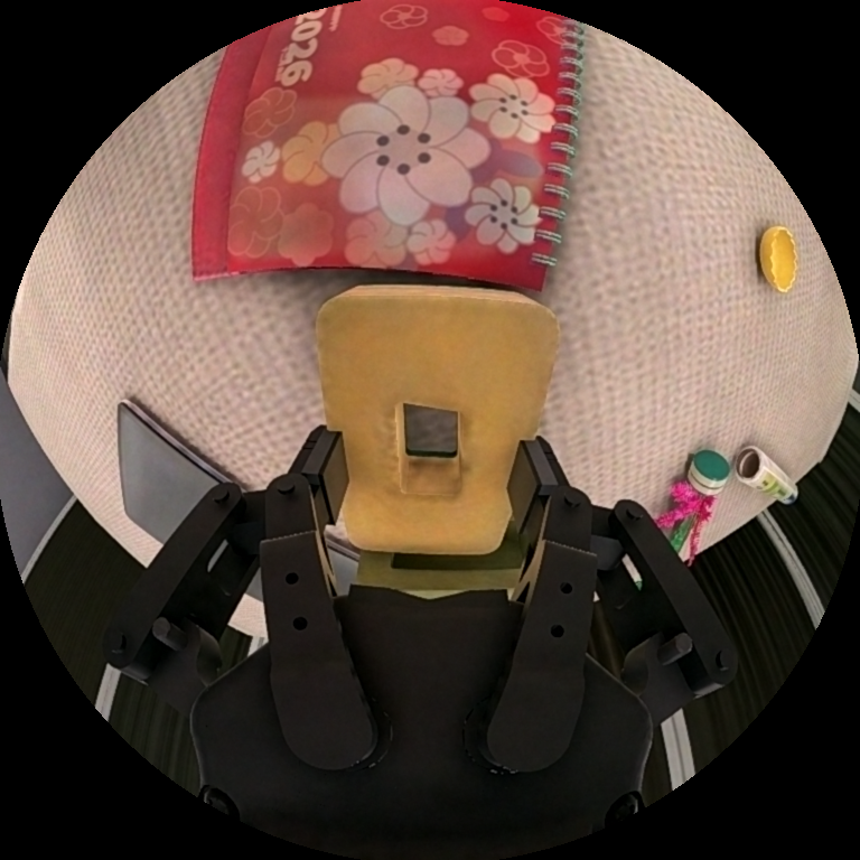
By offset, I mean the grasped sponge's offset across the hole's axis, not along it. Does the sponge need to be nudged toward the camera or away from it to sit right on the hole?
Toward it
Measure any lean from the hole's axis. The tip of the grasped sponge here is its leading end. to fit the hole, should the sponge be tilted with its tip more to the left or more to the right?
left
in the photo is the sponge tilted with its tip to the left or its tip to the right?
right
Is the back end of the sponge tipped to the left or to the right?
left
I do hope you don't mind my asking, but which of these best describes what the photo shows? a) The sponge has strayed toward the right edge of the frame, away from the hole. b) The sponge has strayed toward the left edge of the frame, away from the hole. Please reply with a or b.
b
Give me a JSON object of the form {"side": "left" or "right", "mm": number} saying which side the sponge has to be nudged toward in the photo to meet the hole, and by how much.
{"side": "right", "mm": 21.7}
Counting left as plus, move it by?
-21.7 mm
